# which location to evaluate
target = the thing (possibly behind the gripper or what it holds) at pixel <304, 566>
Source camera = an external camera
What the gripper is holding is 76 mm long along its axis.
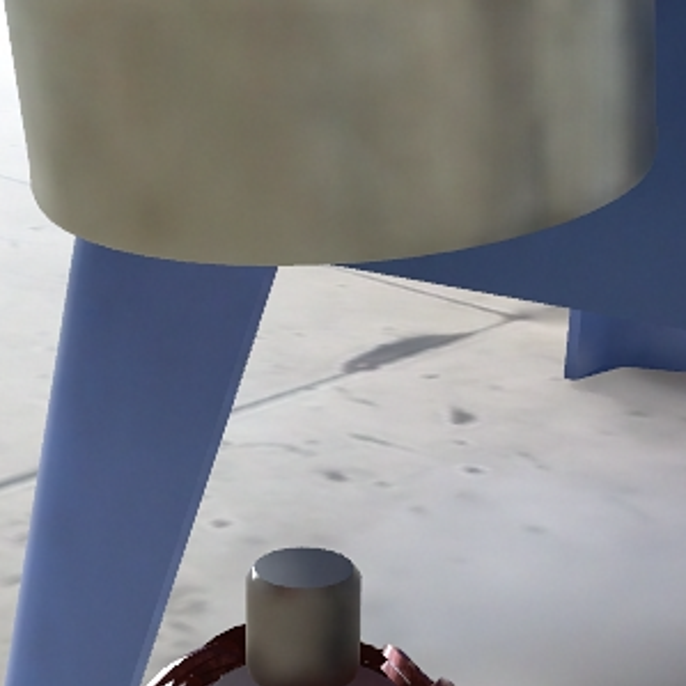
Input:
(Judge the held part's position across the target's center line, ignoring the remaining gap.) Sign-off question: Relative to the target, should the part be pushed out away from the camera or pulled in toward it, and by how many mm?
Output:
In toward the camera, 7 mm
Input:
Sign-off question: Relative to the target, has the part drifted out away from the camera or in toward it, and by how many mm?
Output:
Out away from the camera, 7 mm
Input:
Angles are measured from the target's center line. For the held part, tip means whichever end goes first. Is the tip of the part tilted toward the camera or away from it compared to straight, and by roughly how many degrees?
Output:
Away from the camera, 4°
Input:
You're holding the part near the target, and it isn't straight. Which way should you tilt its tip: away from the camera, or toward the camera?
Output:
toward
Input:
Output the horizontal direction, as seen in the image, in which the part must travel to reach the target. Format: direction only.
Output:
left
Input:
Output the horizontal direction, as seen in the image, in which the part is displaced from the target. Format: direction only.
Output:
right
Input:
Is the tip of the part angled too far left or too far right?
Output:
Too far right
